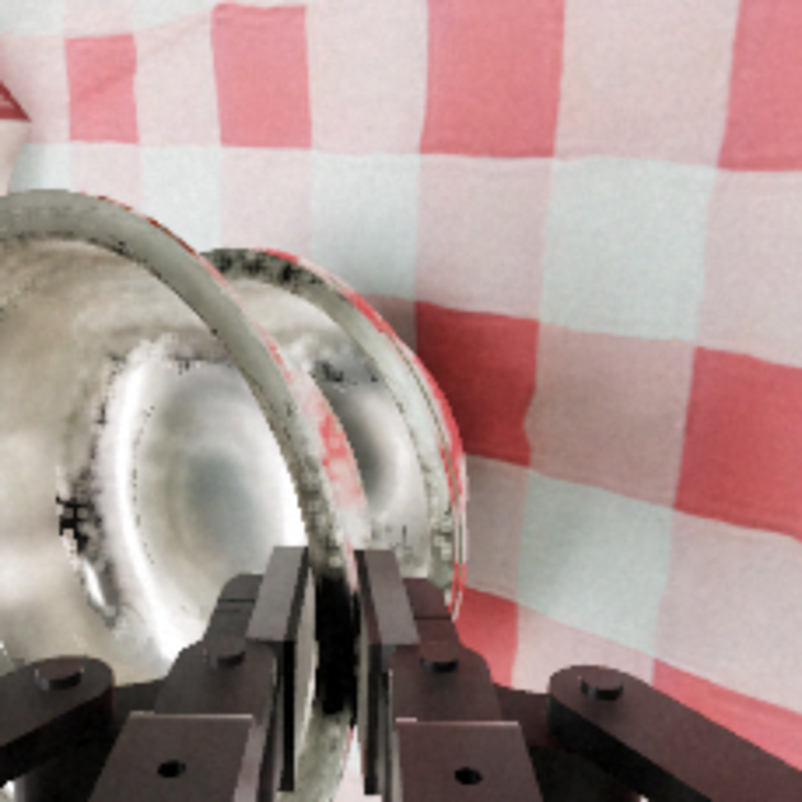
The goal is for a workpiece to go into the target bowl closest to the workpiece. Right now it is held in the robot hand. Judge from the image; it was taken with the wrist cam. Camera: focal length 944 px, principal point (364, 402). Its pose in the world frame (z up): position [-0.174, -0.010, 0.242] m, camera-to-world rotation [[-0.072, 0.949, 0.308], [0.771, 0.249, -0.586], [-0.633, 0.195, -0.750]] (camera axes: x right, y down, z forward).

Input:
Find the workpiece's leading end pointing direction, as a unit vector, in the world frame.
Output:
[0.07, -0.06, -1.00]

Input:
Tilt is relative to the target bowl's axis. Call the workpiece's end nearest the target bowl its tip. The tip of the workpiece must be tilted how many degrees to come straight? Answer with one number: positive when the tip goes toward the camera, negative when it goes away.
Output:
+5°

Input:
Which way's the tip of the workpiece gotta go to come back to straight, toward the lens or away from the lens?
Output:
Toward

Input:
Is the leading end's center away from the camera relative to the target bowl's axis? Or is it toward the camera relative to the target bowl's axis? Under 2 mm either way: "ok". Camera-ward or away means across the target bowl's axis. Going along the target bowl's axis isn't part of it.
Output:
toward

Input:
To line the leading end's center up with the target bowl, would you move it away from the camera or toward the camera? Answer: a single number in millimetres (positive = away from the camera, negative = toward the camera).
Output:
32.8

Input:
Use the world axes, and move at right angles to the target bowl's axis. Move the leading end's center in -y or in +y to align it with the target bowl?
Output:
-y

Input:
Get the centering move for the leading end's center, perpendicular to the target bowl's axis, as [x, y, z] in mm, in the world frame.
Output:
[16.8, -28.1, 0.0]

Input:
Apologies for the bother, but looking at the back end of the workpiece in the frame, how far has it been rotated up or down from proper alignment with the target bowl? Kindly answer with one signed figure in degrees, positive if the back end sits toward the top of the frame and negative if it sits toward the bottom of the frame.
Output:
+2°

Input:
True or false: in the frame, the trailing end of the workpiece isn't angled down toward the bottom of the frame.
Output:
True

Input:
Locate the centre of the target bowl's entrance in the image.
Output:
(253, 493)

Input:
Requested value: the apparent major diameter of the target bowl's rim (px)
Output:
442 px

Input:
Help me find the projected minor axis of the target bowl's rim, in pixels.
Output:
293 px

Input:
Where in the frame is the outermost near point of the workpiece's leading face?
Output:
(346, 461)

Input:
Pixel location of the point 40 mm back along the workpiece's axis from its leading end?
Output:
(78, 554)

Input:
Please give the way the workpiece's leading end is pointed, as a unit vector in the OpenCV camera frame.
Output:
[0.58, -0.14, 0.80]

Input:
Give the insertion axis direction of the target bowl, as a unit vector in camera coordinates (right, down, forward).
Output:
[0.63, -0.19, 0.75]

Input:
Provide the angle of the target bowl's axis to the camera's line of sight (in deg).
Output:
50 deg

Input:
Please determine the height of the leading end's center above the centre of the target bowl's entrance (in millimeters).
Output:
36.2 mm

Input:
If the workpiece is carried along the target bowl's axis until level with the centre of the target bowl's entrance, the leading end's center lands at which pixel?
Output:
(334, 465)

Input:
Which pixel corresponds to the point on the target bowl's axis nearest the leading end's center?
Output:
(146, 532)

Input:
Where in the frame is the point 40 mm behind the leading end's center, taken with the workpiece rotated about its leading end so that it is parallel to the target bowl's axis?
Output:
(70, 564)

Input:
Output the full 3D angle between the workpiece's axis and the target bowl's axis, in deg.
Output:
5 deg
